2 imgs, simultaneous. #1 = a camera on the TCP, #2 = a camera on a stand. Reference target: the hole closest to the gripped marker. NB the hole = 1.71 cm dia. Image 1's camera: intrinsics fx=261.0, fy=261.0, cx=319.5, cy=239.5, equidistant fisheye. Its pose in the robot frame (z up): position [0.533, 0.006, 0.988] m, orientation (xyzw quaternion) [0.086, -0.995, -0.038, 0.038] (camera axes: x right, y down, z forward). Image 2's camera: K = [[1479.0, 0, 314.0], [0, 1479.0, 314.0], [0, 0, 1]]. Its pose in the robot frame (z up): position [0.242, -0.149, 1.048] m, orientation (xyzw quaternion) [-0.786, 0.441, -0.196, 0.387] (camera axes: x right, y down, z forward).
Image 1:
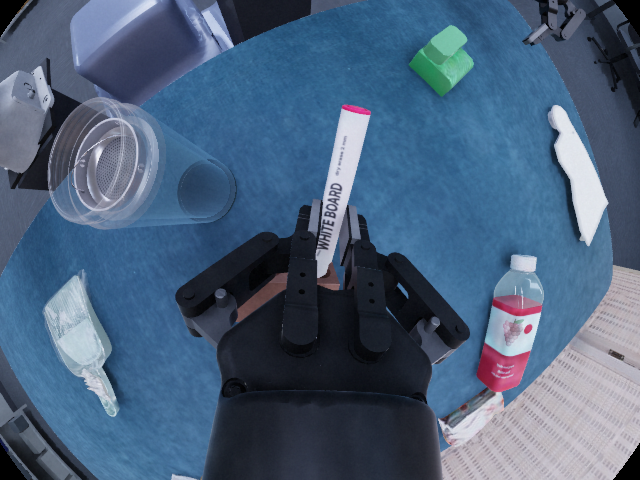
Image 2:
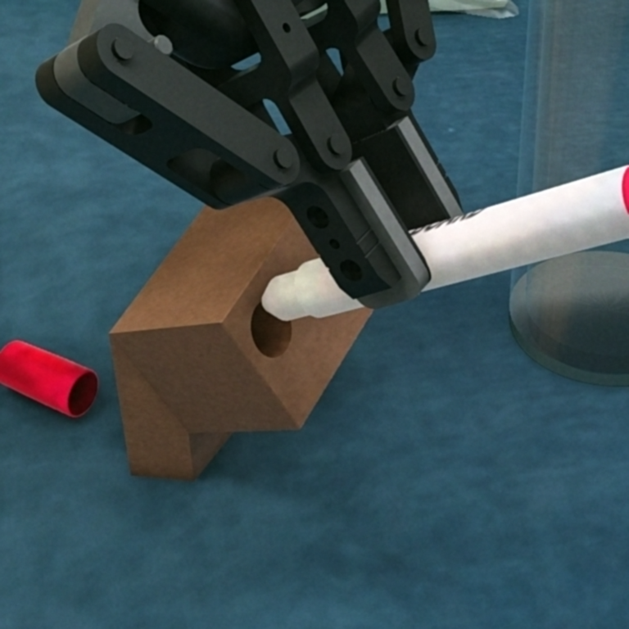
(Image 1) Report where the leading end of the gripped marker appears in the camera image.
(317, 275)
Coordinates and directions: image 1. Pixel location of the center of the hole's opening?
(320, 271)
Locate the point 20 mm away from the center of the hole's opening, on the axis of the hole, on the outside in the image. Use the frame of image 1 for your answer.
(325, 251)
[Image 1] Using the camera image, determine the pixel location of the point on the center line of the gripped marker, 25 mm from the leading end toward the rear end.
(322, 251)
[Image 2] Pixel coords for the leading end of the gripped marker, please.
(269, 302)
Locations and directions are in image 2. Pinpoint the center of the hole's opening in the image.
(271, 328)
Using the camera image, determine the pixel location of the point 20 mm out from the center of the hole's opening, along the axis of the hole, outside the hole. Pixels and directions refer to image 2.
(323, 323)
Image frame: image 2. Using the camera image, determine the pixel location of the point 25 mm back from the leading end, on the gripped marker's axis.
(330, 284)
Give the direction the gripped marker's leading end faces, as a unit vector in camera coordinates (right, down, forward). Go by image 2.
[-0.69, 0.18, 0.70]
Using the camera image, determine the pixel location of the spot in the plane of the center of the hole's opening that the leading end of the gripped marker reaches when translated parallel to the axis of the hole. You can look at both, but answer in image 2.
(266, 302)
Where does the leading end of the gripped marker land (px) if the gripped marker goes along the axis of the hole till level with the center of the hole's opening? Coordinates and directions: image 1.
(317, 276)
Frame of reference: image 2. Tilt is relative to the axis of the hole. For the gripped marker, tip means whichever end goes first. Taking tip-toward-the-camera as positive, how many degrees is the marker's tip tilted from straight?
-2.8 degrees
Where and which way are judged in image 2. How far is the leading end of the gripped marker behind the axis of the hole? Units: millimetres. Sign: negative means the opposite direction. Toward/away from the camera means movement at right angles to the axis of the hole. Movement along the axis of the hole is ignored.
-1.0
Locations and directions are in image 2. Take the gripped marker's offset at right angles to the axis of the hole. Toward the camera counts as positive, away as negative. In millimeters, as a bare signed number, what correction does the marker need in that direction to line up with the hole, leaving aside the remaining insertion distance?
-1.0
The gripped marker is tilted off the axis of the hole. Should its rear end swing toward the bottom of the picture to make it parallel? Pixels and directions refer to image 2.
yes
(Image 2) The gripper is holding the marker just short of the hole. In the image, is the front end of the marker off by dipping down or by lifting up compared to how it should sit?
down
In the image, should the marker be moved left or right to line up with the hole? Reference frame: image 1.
Right
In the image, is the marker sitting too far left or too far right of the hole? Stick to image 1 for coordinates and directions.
Left
